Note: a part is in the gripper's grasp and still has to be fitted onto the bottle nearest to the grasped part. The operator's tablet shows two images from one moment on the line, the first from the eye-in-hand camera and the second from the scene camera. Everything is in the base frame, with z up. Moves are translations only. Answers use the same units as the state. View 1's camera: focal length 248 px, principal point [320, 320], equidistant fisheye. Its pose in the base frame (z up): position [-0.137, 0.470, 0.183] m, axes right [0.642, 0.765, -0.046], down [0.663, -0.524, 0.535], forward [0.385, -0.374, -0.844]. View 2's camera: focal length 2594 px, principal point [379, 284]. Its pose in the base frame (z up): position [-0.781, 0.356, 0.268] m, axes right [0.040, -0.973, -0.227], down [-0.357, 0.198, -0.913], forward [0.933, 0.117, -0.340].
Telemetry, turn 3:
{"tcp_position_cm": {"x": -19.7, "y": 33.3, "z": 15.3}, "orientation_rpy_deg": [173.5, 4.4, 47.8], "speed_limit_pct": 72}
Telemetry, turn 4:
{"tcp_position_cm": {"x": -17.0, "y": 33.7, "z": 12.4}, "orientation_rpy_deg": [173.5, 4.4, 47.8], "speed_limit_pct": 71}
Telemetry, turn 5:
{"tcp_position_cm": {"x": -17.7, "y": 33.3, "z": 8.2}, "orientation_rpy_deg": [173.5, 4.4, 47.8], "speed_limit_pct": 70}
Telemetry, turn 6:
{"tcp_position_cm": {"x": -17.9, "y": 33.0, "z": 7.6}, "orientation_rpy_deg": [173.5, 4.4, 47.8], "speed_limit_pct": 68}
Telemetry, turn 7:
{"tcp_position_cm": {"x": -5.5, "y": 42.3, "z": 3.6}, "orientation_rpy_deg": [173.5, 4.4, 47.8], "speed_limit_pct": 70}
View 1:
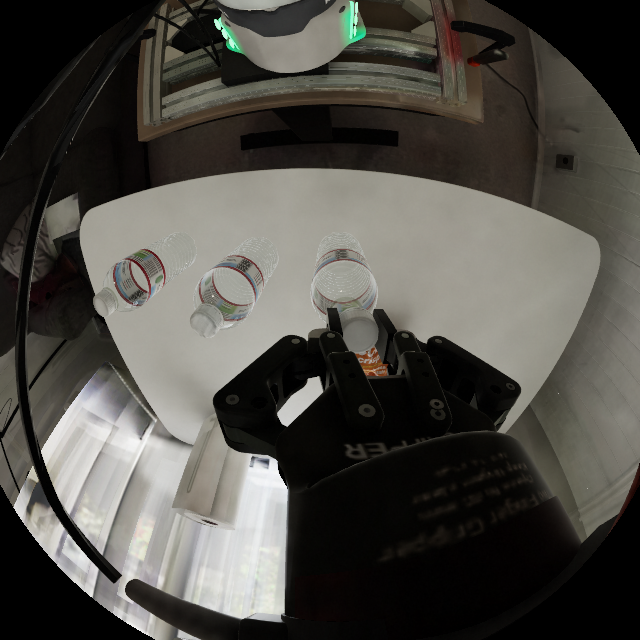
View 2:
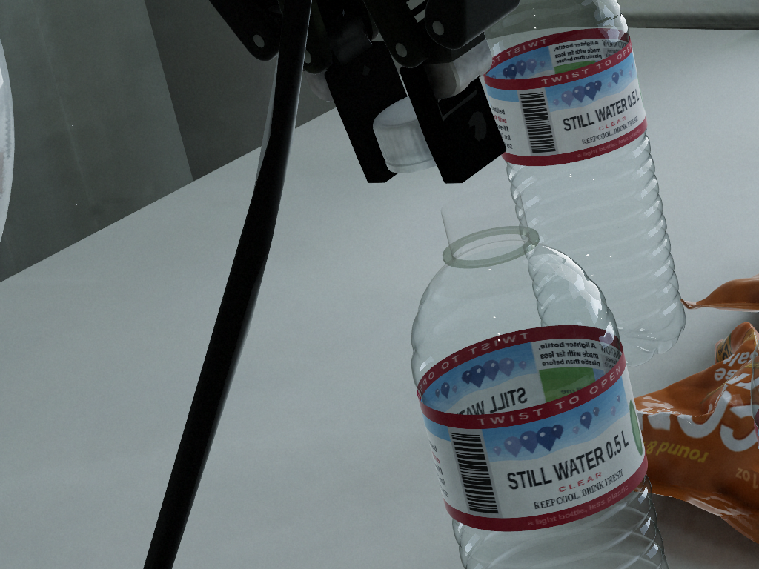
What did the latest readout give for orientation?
[173.5, 4.4, 47.8]
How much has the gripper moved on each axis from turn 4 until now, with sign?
{"x": 11.5, "y": 8.6, "z": -8.8}
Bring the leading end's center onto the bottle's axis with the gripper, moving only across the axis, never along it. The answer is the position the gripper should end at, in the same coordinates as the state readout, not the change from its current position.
{"x": -4.9, "y": 41.3, "z": 3.6}
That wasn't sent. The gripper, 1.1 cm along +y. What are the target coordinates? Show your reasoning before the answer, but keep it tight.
Now at {"x": -5.5, "y": 42.3, "z": 3.6}
Move by {"x": 0.0, "y": 1.1, "z": 0.0}
x: -5.5 + 0.0 = -5.5
y: 42.3 + 1.1 = 43.4
z: 3.6 + 0.0 = 3.6
Final answer: {"x": -5.5, "y": 43.4, "z": 3.6}
